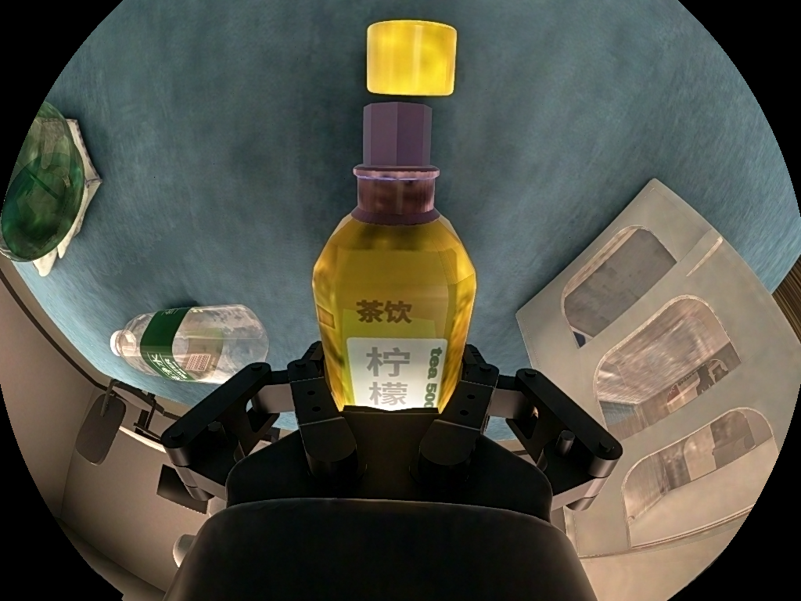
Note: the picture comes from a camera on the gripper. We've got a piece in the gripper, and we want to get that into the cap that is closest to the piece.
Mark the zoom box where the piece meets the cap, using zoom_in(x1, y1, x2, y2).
zoom_in(310, 70, 550, 310)
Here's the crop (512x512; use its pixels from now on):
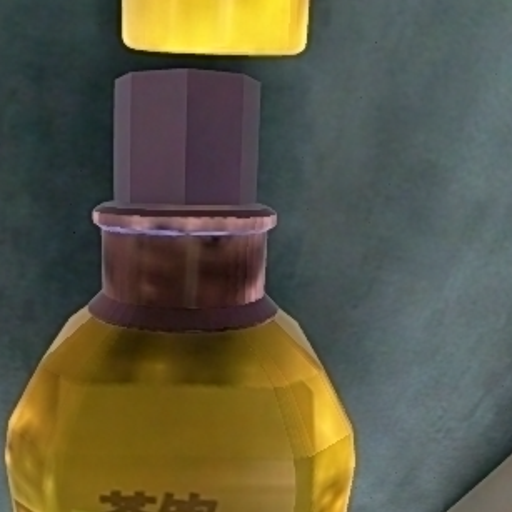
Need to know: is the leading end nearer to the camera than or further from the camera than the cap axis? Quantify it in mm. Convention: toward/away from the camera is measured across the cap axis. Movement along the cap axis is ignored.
Can't tell exactly from this view: probably between 7.0 mm nearer and 7.0 mm further. I'd look again from closer, or from another side.
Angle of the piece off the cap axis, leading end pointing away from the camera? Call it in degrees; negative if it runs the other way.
15
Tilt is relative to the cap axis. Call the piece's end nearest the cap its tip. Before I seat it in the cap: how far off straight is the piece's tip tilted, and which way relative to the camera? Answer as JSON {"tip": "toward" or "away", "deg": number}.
{"tip": "away", "deg": 15}
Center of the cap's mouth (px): [214, 46]
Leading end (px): [187, 78]
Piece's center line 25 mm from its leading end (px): [184, 217]
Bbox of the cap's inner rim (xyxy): [135, 41, 293, 55]
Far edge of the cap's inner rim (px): [212, 41]
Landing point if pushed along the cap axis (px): [188, 46]
